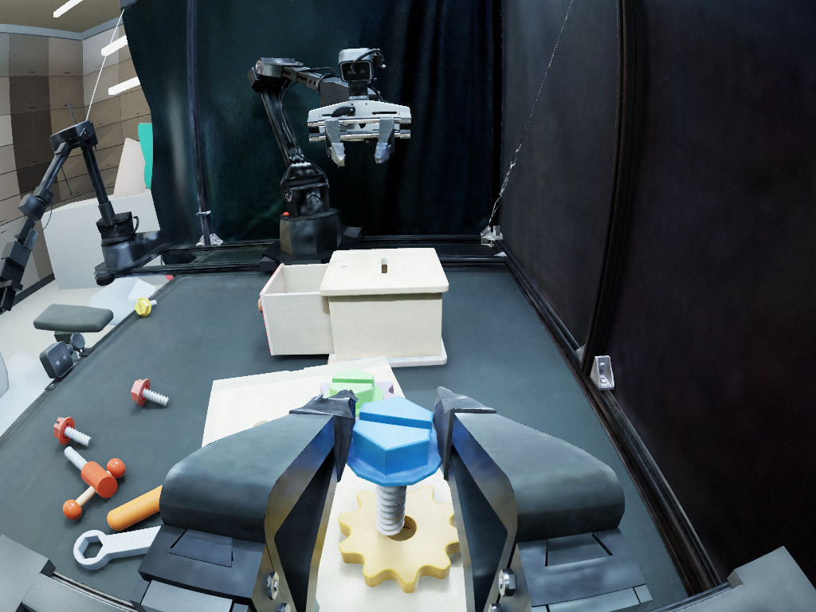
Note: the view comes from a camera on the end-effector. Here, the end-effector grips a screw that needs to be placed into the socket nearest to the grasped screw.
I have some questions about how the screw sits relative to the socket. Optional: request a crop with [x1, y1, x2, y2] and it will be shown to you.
[320, 440, 450, 570]
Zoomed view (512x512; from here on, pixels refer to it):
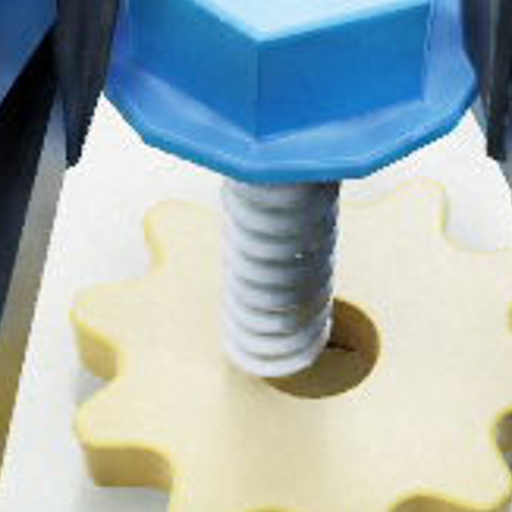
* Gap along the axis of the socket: 0.9 mm
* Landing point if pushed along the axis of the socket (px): x=275, y=343
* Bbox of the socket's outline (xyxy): [249, 295, 379, 397]
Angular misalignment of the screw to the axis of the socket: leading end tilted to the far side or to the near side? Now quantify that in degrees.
1.0° to the near side
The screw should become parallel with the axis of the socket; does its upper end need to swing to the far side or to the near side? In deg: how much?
1.0° to the near side
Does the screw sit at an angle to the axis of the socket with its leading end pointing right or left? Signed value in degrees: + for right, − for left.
-3.4
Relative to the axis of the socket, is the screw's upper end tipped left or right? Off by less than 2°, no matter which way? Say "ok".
Right
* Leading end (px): x=274, y=339
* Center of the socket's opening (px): x=314, y=345
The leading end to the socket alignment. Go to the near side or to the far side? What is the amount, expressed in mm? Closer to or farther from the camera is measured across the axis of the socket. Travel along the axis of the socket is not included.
0.5 mm to the near side
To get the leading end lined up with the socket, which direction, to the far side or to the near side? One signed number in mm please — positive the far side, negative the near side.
-0.5
